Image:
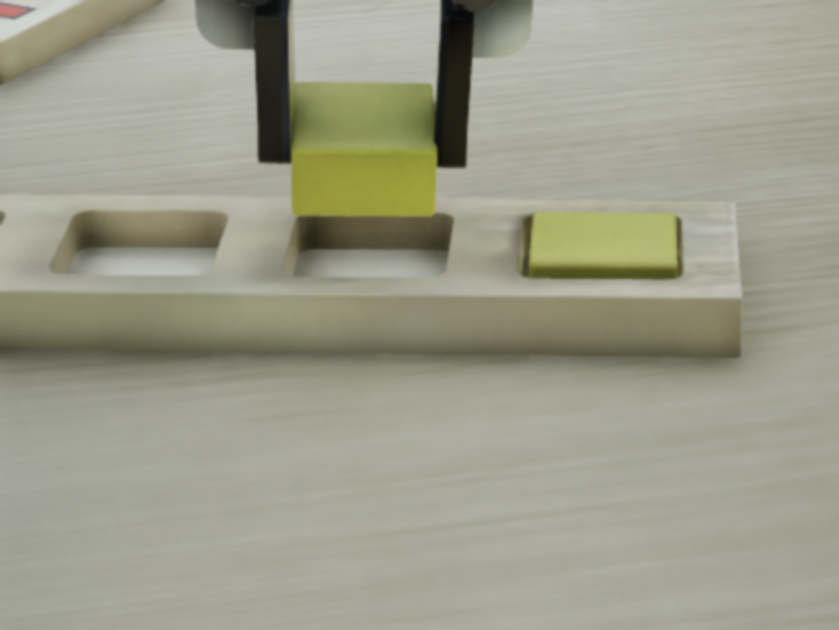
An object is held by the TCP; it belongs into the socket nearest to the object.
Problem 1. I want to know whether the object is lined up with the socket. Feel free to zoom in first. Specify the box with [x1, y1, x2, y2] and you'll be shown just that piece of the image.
[190, 10, 550, 370]
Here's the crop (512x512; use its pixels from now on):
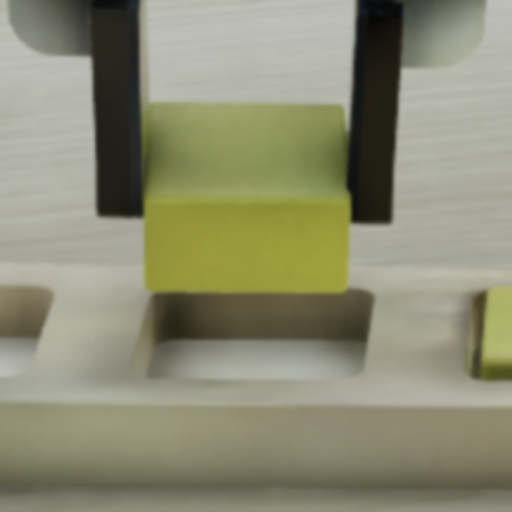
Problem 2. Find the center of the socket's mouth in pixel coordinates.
x=254, y=331
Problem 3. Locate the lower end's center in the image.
x=244, y=243
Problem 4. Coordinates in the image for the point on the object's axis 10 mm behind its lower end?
x=245, y=187
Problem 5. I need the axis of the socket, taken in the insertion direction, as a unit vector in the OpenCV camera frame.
[0.02, 0.91, 0.42]
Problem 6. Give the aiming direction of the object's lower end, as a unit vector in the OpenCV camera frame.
[-0.03, 0.83, 0.55]
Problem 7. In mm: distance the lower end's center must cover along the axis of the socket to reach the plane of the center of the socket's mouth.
14 mm
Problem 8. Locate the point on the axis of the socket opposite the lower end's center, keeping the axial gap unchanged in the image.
x=251, y=249
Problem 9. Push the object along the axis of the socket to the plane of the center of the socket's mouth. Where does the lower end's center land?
x=247, y=325
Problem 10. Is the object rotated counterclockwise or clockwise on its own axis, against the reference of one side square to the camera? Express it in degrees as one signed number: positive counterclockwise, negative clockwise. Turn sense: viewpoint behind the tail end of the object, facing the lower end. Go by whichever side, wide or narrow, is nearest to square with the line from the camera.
+1
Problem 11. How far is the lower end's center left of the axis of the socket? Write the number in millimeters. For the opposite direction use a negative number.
+1
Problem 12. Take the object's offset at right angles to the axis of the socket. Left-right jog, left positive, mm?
-1 mm
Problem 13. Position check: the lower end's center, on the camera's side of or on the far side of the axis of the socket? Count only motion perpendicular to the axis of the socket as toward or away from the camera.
Far side
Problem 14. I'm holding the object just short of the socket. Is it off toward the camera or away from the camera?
It's off away from the camera.
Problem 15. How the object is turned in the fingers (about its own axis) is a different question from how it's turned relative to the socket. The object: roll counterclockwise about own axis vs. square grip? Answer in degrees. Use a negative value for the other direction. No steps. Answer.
+2
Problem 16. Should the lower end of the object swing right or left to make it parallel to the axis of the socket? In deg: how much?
3° right
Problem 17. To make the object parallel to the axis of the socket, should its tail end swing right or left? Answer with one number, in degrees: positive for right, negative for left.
-3
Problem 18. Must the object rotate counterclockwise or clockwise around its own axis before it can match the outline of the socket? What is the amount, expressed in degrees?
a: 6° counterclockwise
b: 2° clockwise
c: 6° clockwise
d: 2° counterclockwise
c
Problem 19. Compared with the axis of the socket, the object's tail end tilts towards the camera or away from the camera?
Towards
